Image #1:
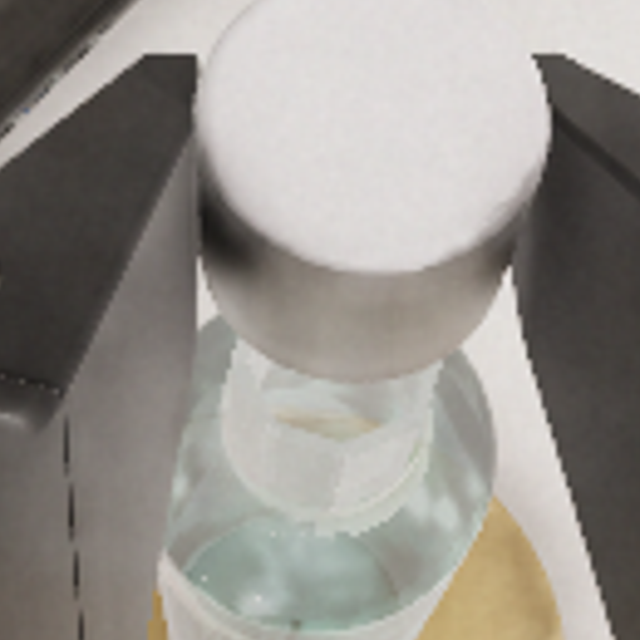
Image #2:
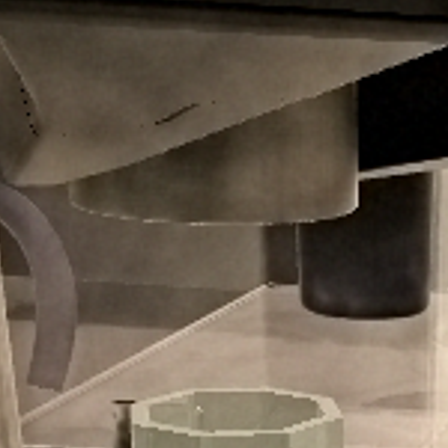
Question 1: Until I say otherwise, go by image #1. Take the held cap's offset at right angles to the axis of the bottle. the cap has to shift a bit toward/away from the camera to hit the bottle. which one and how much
toward, 3.0 mm
